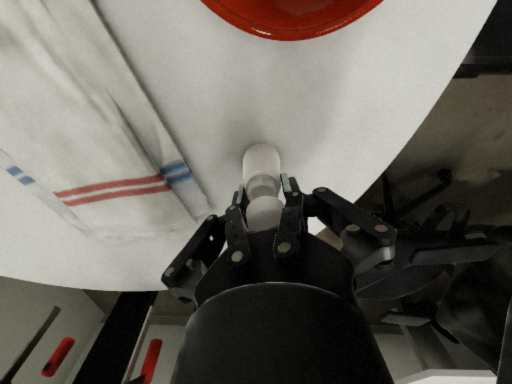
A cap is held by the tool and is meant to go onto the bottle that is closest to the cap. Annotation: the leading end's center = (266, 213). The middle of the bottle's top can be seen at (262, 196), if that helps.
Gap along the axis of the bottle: 21.4 mm
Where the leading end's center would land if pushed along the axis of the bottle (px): (264, 196)
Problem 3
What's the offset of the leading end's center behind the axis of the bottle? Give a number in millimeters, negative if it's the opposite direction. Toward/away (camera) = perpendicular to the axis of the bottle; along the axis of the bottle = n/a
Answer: 0.4
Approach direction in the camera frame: [-0.01, -0.60, 0.80]
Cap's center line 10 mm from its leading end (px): (266, 221)
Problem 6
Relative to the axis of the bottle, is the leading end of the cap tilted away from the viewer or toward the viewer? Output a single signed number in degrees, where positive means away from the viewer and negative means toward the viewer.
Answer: 3
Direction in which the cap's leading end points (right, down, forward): [0.00, -0.55, 0.83]
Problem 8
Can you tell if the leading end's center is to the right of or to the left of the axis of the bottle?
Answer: Right
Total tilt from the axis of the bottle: 3°
